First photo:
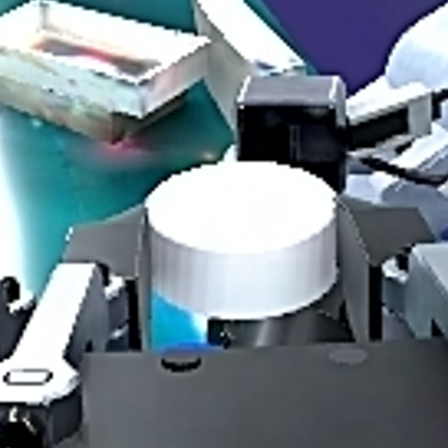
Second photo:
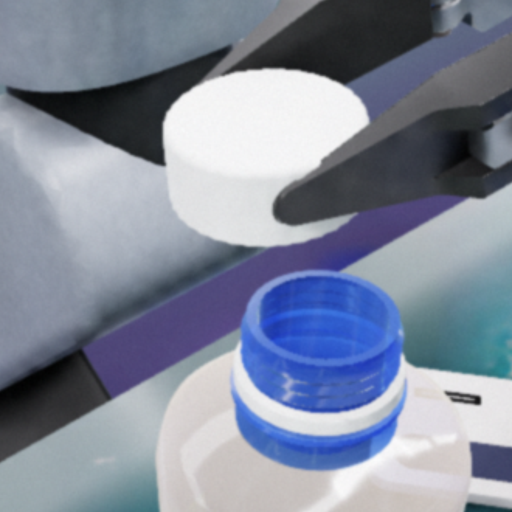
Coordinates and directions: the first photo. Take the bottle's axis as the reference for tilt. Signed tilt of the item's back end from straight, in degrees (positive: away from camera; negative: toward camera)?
+5°
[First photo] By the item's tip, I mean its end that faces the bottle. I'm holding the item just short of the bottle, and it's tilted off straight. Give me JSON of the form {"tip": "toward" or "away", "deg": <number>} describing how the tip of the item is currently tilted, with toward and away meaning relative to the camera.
{"tip": "toward", "deg": 5}
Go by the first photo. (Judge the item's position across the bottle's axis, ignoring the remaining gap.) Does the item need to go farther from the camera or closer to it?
Closer to the camera, by 6.1 mm.
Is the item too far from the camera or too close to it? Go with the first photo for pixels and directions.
Too far from the camera, by 6.1 mm.
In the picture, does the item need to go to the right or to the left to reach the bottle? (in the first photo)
It needs to go to the left.
